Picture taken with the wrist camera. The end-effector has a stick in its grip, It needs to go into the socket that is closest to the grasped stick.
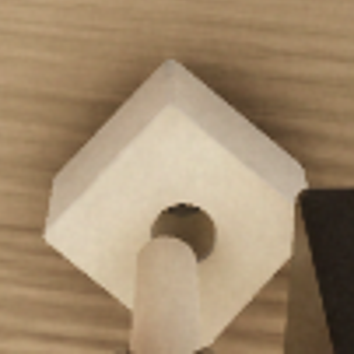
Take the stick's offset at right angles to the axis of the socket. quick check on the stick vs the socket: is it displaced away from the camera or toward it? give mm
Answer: away from the camera, 3.3 mm
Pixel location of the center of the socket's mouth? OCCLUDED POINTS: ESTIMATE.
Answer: [184, 236]
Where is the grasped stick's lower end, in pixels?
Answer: [166, 264]
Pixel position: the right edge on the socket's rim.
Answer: [216, 235]
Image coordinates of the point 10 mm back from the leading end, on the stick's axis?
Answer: [165, 307]
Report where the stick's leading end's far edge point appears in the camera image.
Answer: [166, 292]
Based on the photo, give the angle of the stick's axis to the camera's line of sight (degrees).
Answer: 33
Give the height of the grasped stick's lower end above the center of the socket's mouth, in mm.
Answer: 1.7
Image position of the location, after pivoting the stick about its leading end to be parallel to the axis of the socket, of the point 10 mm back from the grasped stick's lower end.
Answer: [166, 308]
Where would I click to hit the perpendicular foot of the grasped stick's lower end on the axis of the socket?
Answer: [184, 243]
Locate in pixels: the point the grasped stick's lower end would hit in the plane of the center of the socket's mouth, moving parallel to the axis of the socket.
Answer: [166, 257]
